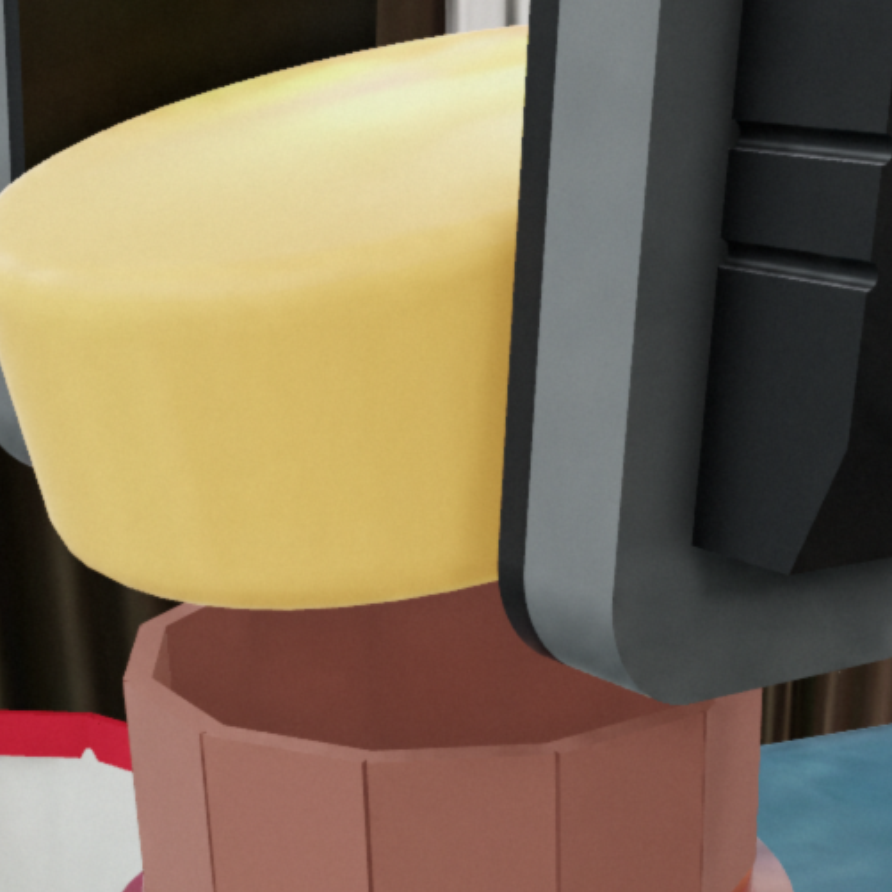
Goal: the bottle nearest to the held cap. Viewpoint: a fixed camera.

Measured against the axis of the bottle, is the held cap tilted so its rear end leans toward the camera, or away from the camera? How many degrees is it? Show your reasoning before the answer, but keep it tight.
If it were straight, the held cap would be seen about 76° from end-on
It's seen about 69° from end-on
Its rear end leans 76 - 69 = 7° toward the camera, so its leading end points away from the camera
Final answer: 7° toward
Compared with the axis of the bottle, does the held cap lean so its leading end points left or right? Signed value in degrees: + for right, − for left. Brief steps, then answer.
Leading end at (431, 453)
10 mm back along its center line: (389, 259)
If it were straight, that would be at (426, 249)
The difference has a component of 37.0 px left
At about 20.87 px/mm, that's 37.0 / 20.87 = 1.8 mm
Its rear end leans asin(1.8 / 10) = 10° that way, so its leading end points right
Final answer: 10
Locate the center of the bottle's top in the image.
(446, 635)
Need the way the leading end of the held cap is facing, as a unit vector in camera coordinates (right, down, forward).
[0.16, 0.83, 0.53]
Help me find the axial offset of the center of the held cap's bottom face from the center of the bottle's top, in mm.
9.7
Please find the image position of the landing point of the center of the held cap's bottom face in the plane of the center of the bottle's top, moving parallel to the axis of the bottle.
(435, 634)
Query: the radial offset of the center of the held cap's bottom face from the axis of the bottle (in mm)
0.6
